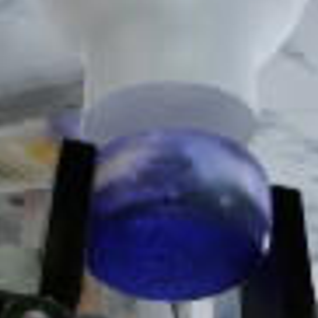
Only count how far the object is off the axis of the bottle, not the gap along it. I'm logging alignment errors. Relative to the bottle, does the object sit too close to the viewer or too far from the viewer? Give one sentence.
It sits too far from the viewer.
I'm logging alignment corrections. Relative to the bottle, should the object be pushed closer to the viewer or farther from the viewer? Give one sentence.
It should be pushed closer to the viewer.
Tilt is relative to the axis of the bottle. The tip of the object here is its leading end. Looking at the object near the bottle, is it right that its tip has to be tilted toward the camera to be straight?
Yes
